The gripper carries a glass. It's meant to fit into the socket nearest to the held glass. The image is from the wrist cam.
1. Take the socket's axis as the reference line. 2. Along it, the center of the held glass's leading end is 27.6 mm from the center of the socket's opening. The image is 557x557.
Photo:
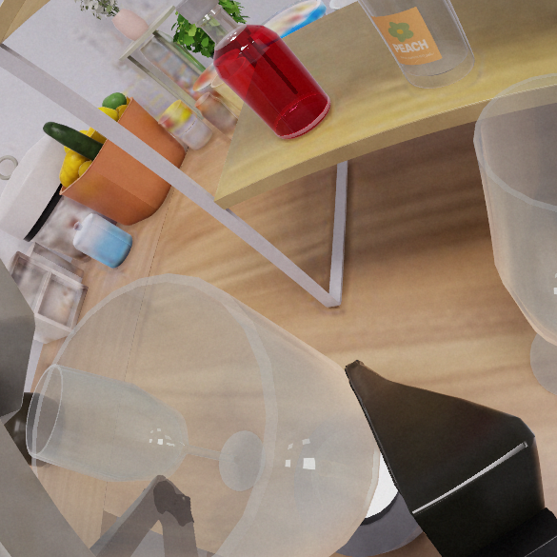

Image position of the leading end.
[355, 472]

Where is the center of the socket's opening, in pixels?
[357, 480]

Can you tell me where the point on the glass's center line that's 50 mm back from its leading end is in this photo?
[335, 469]

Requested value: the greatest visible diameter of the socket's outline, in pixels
91 px

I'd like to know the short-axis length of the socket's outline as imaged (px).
82 px

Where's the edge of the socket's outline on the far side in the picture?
[319, 473]

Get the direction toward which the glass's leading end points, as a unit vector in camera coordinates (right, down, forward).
[0.40, 0.32, 0.86]

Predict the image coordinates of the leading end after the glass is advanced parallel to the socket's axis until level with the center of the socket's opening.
[372, 475]

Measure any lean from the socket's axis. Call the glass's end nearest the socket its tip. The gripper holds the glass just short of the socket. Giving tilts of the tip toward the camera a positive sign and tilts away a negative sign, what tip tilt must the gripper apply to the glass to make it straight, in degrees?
+14°

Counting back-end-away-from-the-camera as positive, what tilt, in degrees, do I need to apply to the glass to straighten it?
14 degrees

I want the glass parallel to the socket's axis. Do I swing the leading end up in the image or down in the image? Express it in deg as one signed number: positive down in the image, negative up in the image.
1

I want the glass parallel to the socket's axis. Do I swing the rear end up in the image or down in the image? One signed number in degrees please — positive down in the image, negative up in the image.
-1

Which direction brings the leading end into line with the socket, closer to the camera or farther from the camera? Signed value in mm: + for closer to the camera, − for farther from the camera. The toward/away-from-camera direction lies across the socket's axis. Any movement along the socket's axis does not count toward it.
-10

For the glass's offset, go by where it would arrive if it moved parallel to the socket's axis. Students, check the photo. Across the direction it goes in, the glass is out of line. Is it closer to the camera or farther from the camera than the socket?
Closer
